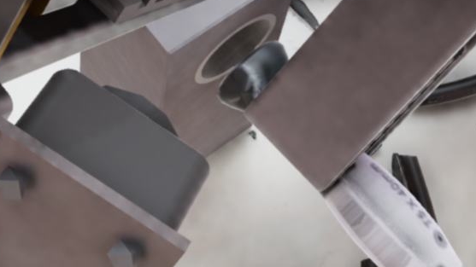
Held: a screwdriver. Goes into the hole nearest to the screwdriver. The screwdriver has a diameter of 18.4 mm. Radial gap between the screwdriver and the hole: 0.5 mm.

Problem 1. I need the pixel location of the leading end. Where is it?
(243, 64)
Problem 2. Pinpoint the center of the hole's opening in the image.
(235, 49)
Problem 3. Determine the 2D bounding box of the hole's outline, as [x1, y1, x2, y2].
[201, 19, 269, 78]
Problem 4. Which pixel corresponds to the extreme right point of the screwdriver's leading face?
(273, 36)
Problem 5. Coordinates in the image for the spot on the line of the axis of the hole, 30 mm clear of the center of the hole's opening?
(320, 150)
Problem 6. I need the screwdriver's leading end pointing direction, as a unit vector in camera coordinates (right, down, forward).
[-0.67, -0.73, 0.10]
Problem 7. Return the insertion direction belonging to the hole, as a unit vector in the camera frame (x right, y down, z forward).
[-0.62, -0.76, 0.20]
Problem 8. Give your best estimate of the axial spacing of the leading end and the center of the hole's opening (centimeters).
0.47 cm
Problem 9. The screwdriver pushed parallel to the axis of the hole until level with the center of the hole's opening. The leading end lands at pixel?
(230, 48)
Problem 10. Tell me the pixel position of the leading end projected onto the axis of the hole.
(248, 64)
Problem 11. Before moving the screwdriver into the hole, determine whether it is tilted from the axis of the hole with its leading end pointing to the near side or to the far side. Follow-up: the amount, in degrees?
Near side, 6°
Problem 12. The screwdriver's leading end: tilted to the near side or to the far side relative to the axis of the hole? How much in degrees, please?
Near side, 6°
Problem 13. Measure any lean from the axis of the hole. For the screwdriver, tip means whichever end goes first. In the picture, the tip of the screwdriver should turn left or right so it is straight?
right
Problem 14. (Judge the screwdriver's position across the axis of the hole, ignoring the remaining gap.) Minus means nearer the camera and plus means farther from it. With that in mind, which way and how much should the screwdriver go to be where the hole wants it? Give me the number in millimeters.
+3.1 mm
